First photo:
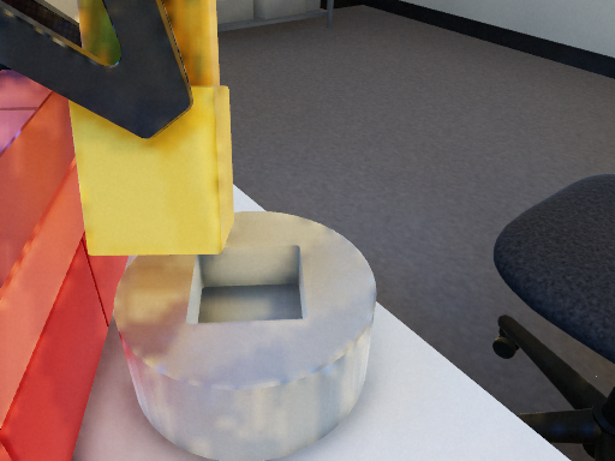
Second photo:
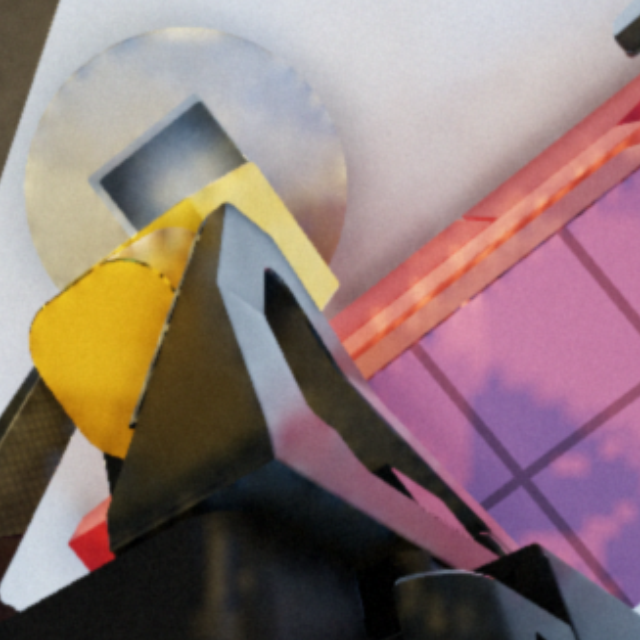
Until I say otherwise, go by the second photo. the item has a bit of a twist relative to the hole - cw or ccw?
cw
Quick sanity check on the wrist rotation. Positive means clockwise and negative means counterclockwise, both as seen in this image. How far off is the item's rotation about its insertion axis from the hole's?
3°
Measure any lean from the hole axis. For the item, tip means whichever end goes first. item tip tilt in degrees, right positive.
16
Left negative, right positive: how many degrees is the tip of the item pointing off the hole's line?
16°
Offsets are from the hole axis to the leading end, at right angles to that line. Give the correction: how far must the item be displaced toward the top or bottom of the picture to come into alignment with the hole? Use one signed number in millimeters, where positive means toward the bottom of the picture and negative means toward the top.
-15 mm
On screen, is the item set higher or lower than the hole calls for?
lower
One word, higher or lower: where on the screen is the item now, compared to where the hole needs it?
lower
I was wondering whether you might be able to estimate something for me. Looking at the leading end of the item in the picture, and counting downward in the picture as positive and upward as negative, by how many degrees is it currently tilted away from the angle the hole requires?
-12°
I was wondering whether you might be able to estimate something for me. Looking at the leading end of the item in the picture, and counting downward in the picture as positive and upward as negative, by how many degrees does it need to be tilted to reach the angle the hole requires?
+12°
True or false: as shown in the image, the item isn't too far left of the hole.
True
